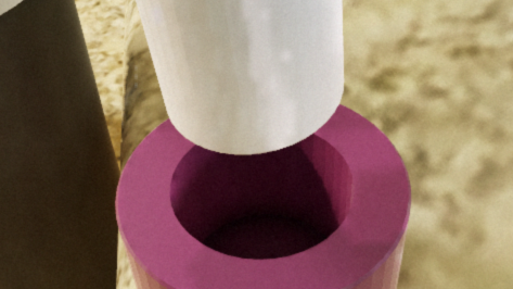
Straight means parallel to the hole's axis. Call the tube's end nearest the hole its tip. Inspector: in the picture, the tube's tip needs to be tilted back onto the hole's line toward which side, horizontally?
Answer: Left
